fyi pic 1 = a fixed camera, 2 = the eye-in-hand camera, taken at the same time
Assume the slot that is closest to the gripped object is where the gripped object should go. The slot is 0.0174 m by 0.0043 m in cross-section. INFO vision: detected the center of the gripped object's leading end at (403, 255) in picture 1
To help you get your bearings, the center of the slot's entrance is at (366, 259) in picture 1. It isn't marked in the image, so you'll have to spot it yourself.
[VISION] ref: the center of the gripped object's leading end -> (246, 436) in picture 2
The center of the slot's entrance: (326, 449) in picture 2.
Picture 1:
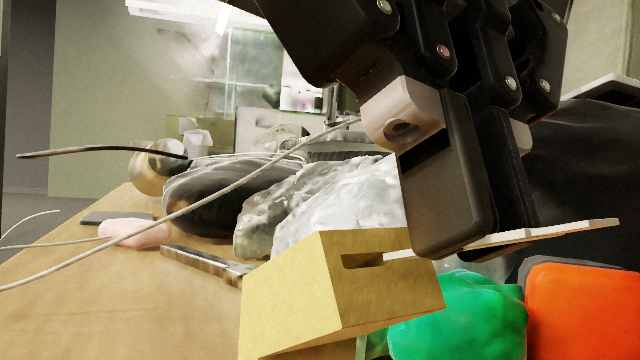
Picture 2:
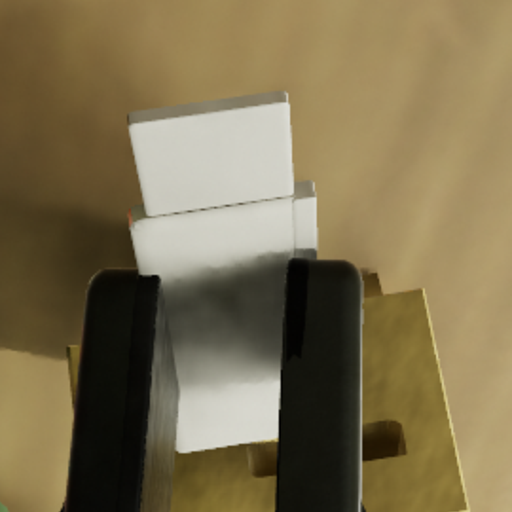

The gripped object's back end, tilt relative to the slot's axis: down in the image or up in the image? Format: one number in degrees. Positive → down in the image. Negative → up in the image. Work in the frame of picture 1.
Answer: 10

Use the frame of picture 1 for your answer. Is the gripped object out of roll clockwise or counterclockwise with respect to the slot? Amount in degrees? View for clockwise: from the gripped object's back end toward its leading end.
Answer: 0°

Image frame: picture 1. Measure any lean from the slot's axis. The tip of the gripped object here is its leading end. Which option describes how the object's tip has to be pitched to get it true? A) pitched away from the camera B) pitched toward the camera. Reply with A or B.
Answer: B

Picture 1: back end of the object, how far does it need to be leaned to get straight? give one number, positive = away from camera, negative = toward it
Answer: +5°
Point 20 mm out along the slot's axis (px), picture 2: (323, 400)

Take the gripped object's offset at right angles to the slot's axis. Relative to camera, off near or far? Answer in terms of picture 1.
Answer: Far
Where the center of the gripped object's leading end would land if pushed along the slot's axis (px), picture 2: (249, 450)
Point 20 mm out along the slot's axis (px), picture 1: (415, 235)
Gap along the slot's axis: 6.1 mm
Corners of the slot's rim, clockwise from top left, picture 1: (340, 254), (386, 250), (390, 265), (344, 269)
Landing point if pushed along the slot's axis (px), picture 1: (388, 262)
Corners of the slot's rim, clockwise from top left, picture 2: (245, 443), (400, 417), (407, 454), (251, 480)
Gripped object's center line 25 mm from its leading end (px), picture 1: (474, 243)
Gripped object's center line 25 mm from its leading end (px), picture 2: (233, 317)

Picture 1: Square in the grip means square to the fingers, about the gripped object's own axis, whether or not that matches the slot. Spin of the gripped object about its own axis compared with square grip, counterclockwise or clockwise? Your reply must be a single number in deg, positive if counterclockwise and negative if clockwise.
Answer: 11
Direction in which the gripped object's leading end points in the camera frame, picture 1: [-0.55, 0.24, 0.80]

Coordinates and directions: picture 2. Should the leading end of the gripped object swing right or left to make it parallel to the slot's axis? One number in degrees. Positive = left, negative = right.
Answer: -1
